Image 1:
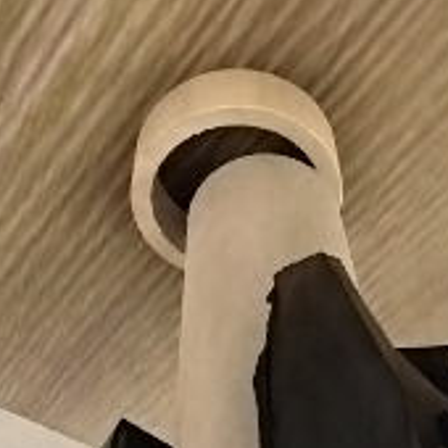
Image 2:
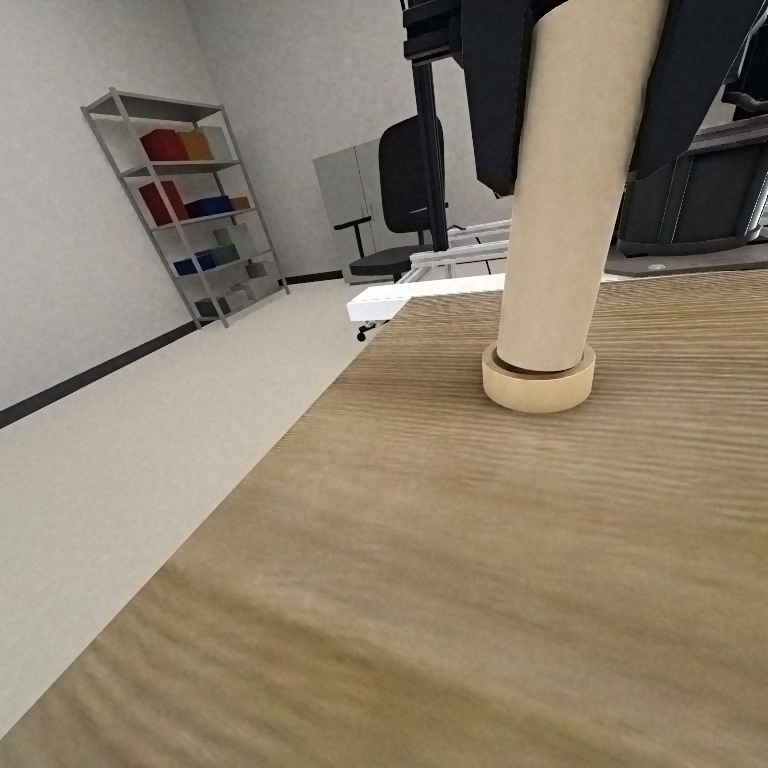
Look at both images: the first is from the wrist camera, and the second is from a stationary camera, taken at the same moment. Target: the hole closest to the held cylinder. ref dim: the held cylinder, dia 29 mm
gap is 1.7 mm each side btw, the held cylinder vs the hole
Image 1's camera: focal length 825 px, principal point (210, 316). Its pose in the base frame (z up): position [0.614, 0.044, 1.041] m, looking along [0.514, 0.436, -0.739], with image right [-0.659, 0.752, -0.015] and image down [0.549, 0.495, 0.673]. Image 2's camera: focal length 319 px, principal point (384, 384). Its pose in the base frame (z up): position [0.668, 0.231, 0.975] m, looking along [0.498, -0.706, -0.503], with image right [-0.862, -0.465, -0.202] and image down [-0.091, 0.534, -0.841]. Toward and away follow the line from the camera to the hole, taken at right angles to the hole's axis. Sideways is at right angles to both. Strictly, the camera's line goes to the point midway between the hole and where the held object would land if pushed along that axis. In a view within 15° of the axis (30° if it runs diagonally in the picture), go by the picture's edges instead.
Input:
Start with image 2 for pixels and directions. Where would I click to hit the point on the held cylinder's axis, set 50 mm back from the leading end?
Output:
(563, 203)
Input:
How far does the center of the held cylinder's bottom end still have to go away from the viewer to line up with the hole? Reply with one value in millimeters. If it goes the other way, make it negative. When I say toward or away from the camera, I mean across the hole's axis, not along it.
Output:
6.0
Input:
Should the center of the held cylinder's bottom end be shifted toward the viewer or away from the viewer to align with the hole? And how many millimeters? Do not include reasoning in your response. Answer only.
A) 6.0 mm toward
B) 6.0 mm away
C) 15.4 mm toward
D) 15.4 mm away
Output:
B
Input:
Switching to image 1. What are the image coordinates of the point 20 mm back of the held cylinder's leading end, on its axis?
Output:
(268, 278)
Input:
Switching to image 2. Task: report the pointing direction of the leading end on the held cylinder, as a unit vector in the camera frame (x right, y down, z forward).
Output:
[0.07, 0.87, 0.49]
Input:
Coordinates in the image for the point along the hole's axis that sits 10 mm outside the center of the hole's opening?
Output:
(536, 330)
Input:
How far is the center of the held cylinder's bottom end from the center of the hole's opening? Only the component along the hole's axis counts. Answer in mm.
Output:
2.9 mm
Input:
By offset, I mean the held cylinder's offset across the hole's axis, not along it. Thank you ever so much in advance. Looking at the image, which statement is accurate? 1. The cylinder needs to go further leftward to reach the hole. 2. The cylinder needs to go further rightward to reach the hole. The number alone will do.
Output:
1
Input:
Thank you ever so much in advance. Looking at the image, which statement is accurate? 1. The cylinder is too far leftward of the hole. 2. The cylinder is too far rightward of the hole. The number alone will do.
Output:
2
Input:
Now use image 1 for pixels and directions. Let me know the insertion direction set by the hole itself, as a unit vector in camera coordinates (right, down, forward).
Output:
[0.02, -0.67, 0.74]
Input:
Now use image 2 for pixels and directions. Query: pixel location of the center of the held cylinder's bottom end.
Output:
(536, 354)
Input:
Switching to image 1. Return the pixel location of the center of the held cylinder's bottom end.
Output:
(263, 223)
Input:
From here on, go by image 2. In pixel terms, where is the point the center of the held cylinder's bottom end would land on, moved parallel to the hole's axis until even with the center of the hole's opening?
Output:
(536, 360)
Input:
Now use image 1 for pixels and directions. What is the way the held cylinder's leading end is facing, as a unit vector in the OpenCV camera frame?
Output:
[0.01, -0.57, 0.82]
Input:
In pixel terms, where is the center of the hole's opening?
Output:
(236, 201)
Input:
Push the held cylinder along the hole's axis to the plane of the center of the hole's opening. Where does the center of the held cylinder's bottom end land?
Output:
(262, 214)
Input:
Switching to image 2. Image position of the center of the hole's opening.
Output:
(535, 353)
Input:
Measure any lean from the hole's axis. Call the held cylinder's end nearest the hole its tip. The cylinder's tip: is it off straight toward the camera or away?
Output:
Toward, by 4°.
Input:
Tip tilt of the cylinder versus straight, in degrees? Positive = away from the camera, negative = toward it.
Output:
-4°
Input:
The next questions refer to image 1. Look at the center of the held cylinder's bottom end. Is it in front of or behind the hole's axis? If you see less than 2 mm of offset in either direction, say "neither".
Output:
Behind
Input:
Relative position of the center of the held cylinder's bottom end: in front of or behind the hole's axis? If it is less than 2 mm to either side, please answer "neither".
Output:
Behind
